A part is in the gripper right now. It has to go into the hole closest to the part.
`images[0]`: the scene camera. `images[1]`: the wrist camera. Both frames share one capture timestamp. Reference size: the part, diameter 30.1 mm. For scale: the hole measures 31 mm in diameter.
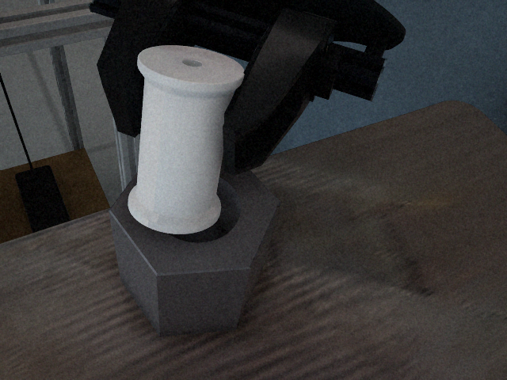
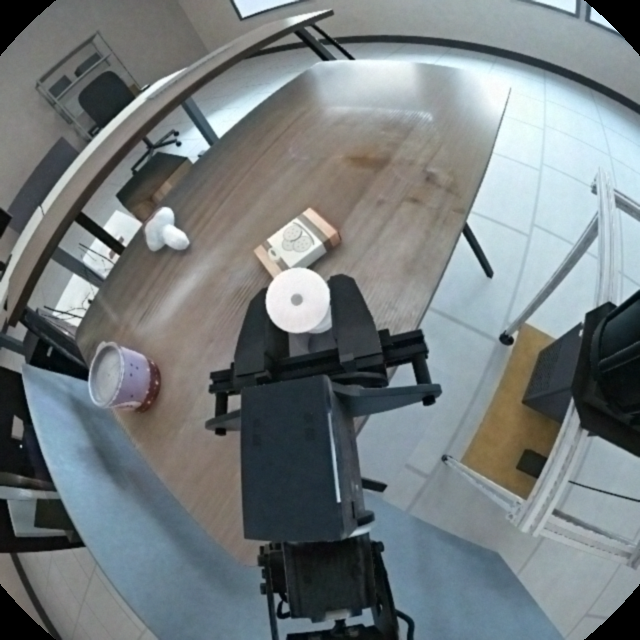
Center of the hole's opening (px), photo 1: (197, 205)
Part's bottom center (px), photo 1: (174, 206)
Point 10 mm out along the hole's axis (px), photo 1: (198, 188)
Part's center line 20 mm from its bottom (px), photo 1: (181, 153)
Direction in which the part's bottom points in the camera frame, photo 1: [-0.18, 0.84, 0.52]
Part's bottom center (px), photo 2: (315, 308)
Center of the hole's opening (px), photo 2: (316, 331)
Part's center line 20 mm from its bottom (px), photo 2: (309, 305)
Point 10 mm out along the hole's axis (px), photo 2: (311, 325)
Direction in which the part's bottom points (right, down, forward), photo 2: [0.16, 0.04, 0.99]
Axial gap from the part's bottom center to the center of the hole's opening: 10.0 mm
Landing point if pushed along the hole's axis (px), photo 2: (319, 315)
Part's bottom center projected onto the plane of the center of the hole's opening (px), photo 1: (174, 223)

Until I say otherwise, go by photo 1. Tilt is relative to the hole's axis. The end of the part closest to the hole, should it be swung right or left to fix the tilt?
It should be swung right.

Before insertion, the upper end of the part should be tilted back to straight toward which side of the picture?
Left

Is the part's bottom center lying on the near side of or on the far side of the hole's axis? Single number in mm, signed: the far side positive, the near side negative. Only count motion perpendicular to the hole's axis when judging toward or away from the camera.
-8.0

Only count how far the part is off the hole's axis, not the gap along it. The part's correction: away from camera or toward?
Away from the camera.

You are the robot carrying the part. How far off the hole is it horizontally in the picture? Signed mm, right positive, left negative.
-7.6 mm

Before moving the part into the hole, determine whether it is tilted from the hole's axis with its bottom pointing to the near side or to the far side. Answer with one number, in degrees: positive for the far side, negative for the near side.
-20

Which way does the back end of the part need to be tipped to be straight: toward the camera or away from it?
The back end needs to be tipped toward the camera.

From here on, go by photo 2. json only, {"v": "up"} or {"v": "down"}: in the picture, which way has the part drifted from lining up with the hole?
{"v": "up"}

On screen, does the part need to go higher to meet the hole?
No
